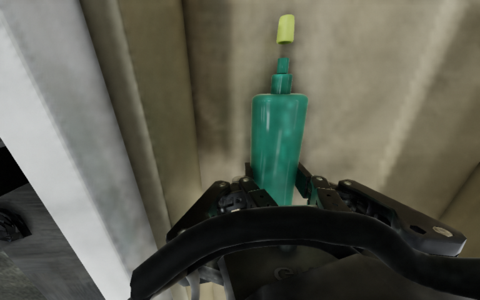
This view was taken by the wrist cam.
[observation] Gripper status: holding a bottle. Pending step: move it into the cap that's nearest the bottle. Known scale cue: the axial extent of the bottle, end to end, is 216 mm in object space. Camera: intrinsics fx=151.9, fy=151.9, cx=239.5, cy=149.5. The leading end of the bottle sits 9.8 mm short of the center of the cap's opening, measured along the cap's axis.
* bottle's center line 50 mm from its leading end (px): (277, 123)
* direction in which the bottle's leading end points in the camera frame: [-0.01, -0.92, -0.39]
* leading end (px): (283, 58)
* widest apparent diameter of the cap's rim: 14 px
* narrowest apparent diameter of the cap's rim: 3 px
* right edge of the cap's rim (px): (291, 42)
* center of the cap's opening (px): (284, 42)

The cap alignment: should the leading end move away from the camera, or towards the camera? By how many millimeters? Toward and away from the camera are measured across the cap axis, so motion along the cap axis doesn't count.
Hard to tell from this view: somewhere between 6.0 mm towards and 8.0 mm away. I'd look again from closer, or from another side.
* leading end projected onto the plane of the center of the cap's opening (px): (284, 43)
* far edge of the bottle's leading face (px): (283, 59)
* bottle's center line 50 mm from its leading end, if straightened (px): (277, 123)

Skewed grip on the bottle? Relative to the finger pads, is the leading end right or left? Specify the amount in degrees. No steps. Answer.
right, 0.2 degrees
